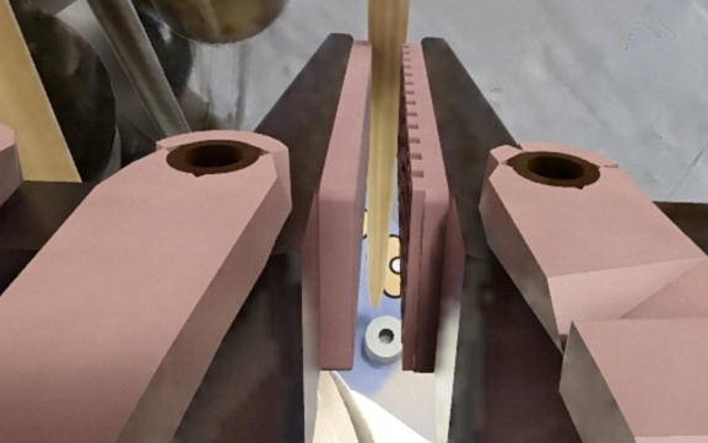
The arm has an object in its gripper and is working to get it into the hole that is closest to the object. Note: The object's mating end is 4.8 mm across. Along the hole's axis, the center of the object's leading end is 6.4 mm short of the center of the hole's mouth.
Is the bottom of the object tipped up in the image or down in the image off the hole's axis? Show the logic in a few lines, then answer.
Bottom at [375, 303]
50 mm back along its center line: [377, 250]
If it were straight, that would be at [377, 257]
The difference has a component of 6.8 px up in the image
At about 3.34 px/mm, that's 6.8 / 3.34 = 2.0 mm
Its upper end leans asin(2.0 / 50) = 2° that way, so its bottom points down in the image
Answer: Down
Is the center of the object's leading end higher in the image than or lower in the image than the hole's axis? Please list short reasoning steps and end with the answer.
Bottom at [375, 303], hole at [386, 336]
Gap along the axis ≈ 6.4 mm
Pushed straight in, it lands at [374, 307]
Its miss has a component of 28.1 px up in the image
Scale that way ≈ 2.78 px/mm
Offset = 28.1 / 2.78 = 10.1 mm
Answer: Higher
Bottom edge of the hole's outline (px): [386, 344]
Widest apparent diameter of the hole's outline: 16 px
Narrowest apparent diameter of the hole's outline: 15 px
